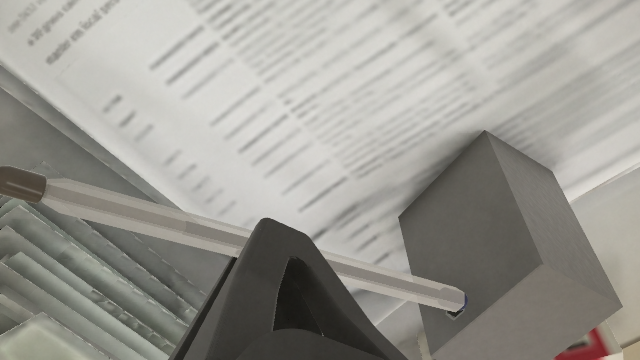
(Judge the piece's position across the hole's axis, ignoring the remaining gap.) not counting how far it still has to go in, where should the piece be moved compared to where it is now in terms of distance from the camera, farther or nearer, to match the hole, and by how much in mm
farther, 13.2 mm
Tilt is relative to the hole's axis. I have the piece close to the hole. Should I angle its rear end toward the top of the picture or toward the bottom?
Top
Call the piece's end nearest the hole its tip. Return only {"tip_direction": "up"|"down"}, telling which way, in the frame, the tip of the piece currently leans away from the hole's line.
{"tip_direction": "up"}
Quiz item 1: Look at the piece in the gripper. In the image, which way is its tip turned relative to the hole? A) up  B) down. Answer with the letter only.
A
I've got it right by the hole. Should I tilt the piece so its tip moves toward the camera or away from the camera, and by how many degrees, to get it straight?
Tip toward the camera, 10°
